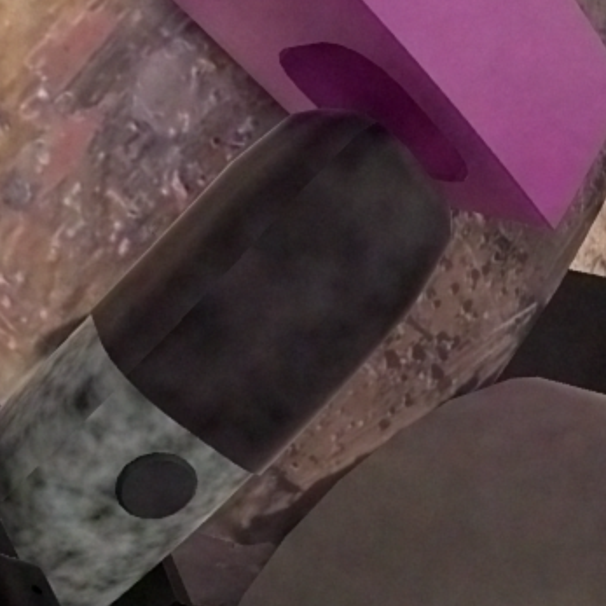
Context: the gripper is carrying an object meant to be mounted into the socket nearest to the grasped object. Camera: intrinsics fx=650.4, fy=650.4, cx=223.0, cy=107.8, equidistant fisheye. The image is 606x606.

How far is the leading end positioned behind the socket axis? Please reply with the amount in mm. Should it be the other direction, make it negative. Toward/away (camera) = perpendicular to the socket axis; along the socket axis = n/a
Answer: -11.8
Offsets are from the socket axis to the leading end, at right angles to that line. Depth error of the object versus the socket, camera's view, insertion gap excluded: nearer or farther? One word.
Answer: nearer
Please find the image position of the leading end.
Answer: (382, 161)
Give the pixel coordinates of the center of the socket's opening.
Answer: (369, 115)
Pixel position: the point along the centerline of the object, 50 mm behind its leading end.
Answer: (264, 294)
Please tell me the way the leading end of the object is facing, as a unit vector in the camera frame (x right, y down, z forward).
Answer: [0.68, -0.71, 0.20]
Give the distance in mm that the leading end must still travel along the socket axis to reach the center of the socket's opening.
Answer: 12.8 mm
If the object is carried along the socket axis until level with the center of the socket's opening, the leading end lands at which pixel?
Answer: (407, 127)
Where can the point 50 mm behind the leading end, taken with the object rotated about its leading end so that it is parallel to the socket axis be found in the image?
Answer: (273, 302)
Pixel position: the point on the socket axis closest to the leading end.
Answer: (345, 147)
